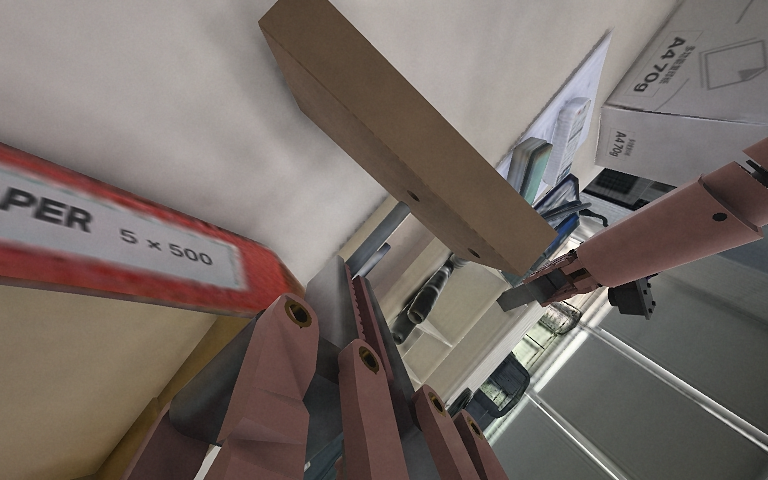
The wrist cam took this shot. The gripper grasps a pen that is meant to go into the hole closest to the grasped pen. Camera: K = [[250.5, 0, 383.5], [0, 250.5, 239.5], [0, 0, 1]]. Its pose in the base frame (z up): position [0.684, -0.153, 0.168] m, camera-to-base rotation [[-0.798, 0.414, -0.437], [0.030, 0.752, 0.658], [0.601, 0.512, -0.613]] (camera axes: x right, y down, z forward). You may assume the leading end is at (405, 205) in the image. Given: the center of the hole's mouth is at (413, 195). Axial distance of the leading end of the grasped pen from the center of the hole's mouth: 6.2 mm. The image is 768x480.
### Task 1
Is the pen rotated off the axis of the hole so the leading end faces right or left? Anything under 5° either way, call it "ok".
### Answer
ok
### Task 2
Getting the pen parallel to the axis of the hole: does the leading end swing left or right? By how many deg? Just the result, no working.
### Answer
0°
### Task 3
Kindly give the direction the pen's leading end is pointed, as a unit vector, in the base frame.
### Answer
[-0.88, -0.47, -0.06]
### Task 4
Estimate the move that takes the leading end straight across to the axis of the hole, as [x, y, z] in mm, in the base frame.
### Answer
[0.0, 0.0, -0.5]
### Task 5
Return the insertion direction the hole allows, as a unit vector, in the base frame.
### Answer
[-0.85, -0.52, 0.00]
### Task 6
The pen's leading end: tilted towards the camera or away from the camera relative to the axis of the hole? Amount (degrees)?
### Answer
Away, 5°
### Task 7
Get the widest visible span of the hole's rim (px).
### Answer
17 px
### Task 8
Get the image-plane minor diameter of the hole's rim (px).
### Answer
4 px
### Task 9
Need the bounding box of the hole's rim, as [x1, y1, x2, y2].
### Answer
[407, 190, 419, 201]
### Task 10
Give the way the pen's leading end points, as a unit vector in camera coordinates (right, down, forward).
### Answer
[0.66, -0.75, 0.11]
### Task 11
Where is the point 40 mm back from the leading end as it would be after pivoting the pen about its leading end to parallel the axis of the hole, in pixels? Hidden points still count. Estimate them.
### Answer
(352, 265)
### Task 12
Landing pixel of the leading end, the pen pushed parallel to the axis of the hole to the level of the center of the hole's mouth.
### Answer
(414, 196)
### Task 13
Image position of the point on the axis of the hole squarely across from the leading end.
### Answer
(405, 205)
